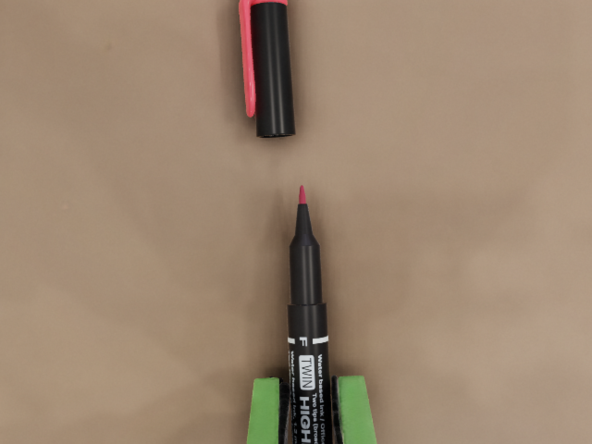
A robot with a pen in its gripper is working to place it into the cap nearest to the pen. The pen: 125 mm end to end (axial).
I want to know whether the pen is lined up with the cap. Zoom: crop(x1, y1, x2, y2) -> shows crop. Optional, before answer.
crop(180, 100, 390, 310)
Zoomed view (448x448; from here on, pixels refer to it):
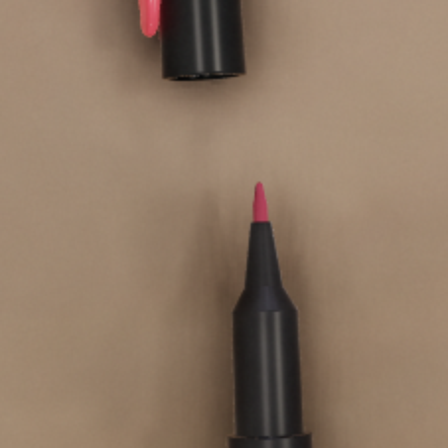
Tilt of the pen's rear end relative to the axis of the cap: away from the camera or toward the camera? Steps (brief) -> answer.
Leading end at (259, 181)
30 mm back along its center line: (269, 420)
If it were straight, that would be at (273, 416)
The difference has a component of 5.2 px toward the camera
At about 1.59 px/mm, that's 5.2 / 1.59 = 3.3 mm
Its rear end leans asin(3.3 / 30) = 6° that way, so its leading end points away from the camera
So: toward
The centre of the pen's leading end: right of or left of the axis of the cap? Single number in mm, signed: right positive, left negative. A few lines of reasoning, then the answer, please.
Leading end at (259, 181), cap at (204, 77)
Gap along the axis ≈ 13.6 mm
Pushed straight in, it lands at (252, 73)
Its miss has a component of 48.4 px right
Scale that way ≈ 7.93 px/mm
Offset = 48.4 / 7.93 = 6.1 mm
So: 6.1
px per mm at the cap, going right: 7.9
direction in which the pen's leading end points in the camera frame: [-0.04, -1.00, 0.03]
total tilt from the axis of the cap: 6°
